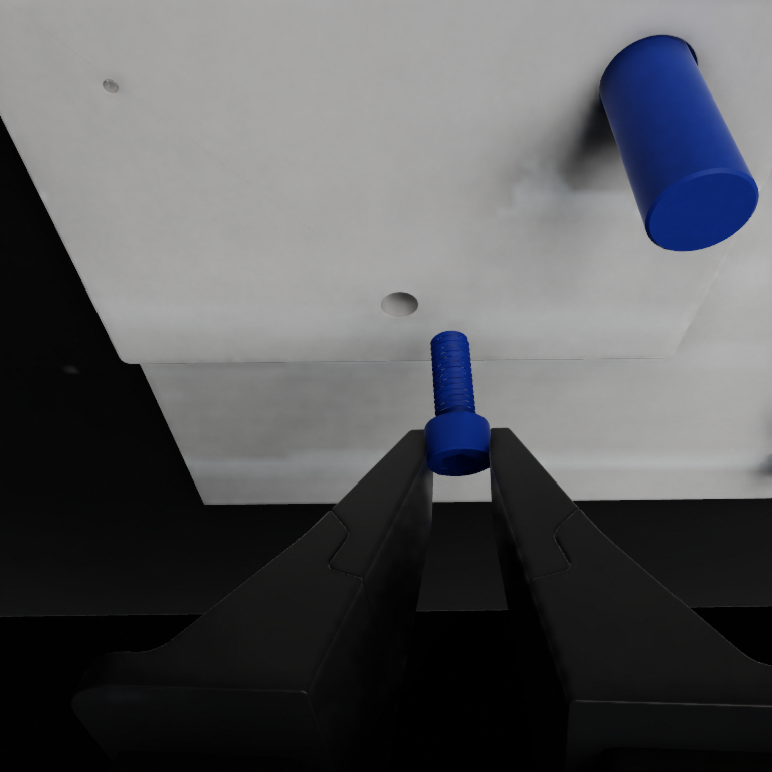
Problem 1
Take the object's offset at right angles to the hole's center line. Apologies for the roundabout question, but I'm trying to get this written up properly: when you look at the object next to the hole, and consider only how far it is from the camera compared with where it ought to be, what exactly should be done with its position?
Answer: Move it farther from the camera
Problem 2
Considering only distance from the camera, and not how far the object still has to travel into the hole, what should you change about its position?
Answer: Move it farther from the camera
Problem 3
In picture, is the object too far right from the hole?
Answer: Yes
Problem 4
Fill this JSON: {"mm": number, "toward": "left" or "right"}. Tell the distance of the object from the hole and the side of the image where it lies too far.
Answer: {"mm": 10.9, "toward": "right"}
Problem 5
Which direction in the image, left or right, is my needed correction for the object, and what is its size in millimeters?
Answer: Left, 10.9 mm
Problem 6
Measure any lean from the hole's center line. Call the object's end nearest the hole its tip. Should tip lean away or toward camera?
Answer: away
